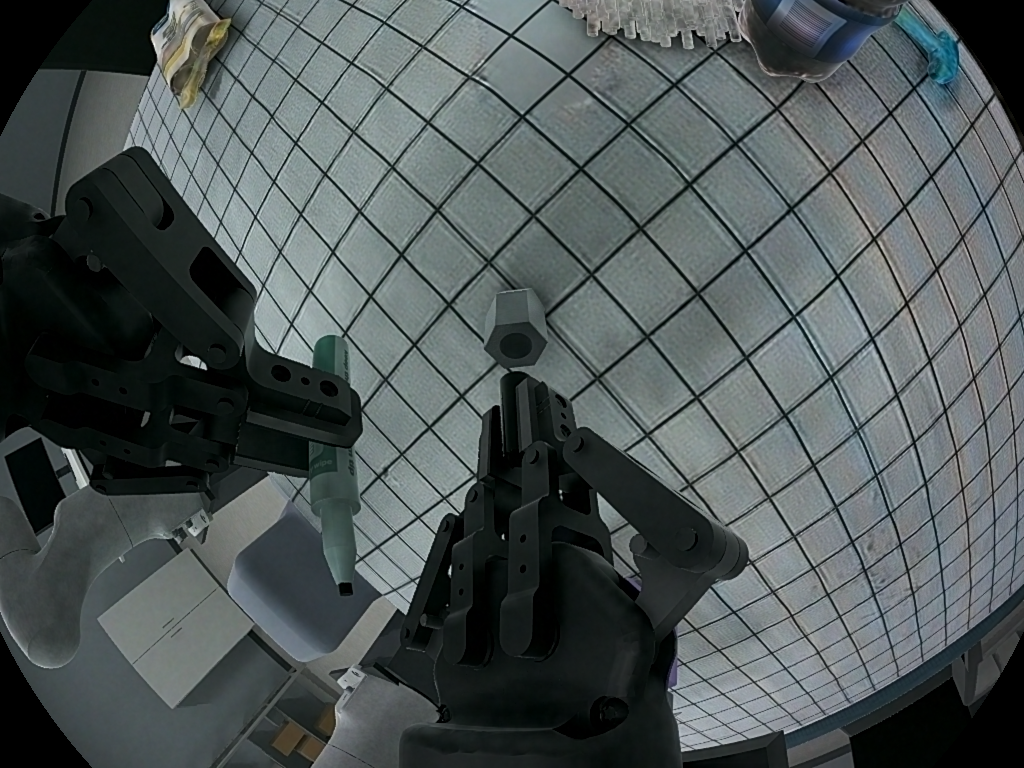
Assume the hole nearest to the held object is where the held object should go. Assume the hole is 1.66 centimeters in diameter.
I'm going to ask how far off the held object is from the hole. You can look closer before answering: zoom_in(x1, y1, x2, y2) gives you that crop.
zoom_in(410, 290, 590, 470)
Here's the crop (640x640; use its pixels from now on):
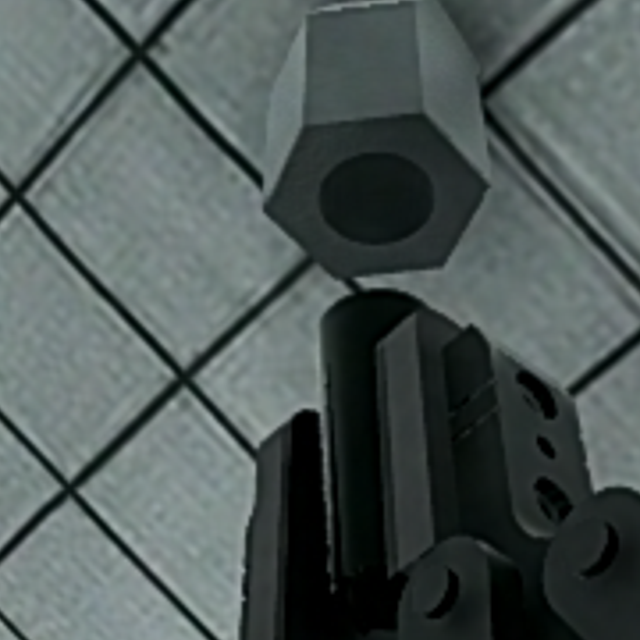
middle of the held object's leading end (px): x=377, y=332
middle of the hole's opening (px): x=376, y=199
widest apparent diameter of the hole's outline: 118 px
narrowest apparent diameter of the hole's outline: 93 px
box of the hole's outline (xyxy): [317, 152, 435, 245]
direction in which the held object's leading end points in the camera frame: [-0.04, -0.69, 0.72]
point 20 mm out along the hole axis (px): x=379, y=294
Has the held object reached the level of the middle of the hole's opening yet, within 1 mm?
no
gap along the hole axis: 25 mm
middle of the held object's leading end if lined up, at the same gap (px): x=380, y=318
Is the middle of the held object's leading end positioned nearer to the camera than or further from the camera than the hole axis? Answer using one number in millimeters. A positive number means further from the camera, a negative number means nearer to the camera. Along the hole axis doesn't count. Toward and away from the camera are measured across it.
2
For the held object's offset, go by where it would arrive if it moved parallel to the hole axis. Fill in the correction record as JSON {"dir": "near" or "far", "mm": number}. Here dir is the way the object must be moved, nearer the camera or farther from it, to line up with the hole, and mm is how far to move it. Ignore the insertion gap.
{"dir": "near", "mm": 2}
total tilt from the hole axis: 2°
